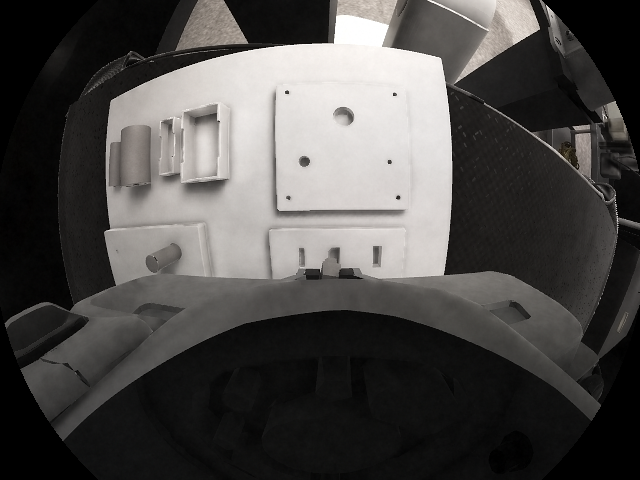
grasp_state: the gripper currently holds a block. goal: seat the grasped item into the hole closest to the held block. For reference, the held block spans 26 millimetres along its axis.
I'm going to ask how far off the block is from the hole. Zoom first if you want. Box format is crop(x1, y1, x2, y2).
crop(270, 220, 370, 320)
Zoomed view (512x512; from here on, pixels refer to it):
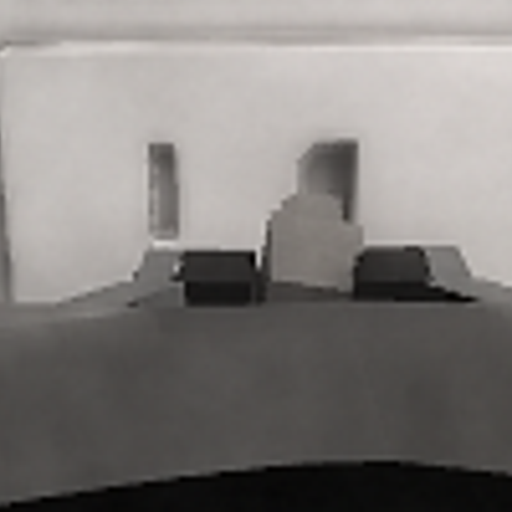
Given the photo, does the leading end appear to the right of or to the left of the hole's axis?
left
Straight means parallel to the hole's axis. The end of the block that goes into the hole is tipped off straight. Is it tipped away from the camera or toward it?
toward
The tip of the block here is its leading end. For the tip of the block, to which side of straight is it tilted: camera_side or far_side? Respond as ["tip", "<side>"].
["tip", "camera_side"]
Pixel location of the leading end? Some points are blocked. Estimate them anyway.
(300, 242)
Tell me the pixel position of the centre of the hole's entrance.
(326, 195)
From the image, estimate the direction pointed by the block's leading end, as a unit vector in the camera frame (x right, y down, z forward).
[0.02, -0.44, 0.90]
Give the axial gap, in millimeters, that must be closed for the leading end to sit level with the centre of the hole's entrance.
Hard to tell at this size: roughly 11 to 31 mm. A closer look would help.
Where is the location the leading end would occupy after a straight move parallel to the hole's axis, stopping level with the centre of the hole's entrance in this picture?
(296, 189)
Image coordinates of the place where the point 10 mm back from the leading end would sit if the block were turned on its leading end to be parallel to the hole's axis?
(302, 267)
